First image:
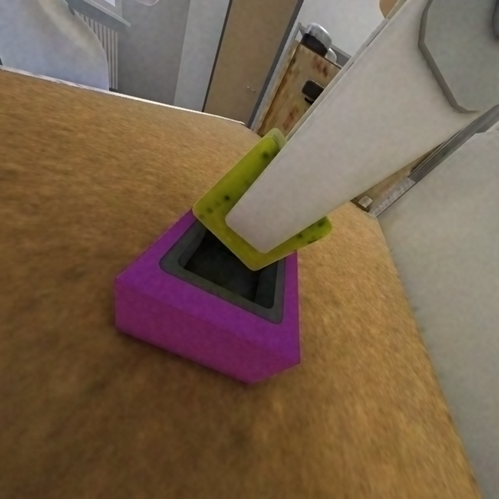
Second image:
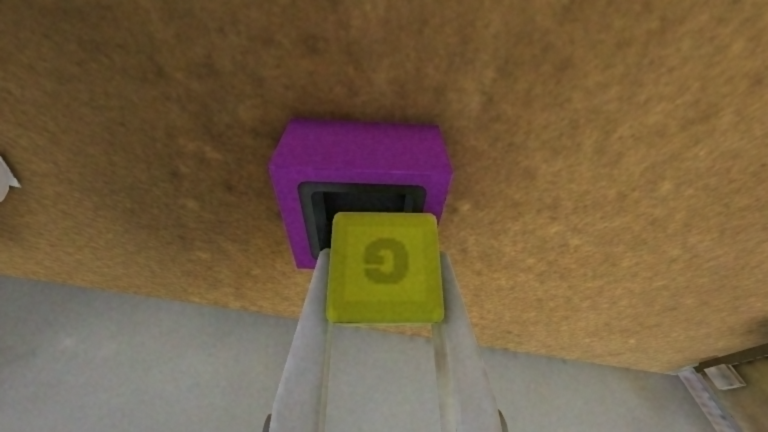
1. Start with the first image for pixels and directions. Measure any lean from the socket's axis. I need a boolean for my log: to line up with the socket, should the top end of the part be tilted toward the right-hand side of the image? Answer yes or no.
no
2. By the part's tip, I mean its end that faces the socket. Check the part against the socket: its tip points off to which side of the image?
Left
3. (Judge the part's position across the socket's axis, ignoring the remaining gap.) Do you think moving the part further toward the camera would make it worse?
No
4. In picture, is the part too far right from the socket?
No
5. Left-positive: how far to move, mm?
-9.1 mm
